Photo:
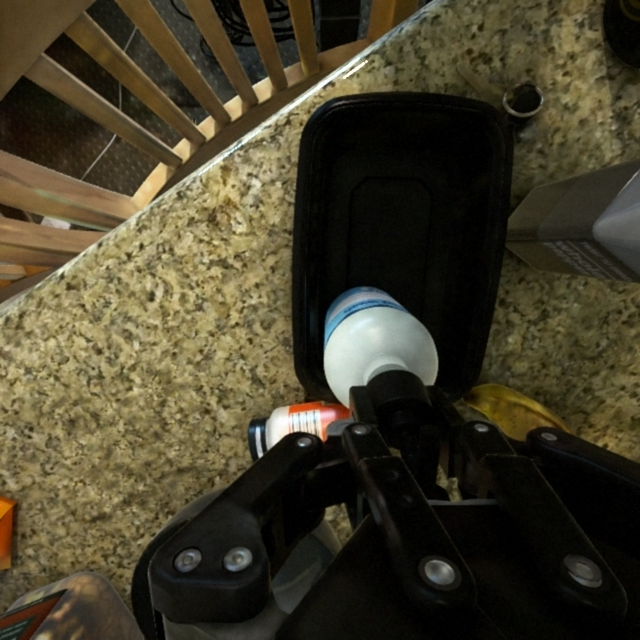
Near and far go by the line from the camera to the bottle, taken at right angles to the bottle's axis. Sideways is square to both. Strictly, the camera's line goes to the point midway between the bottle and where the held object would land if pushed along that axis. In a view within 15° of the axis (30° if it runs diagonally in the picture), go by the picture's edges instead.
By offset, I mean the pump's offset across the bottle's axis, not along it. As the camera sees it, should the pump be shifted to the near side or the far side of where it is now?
the far side
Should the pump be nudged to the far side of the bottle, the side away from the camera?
Yes
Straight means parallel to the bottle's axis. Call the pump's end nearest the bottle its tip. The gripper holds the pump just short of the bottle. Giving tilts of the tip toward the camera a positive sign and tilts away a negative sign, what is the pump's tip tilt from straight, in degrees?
+16°
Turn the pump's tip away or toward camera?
away
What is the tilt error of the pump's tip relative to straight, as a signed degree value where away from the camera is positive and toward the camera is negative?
-16°
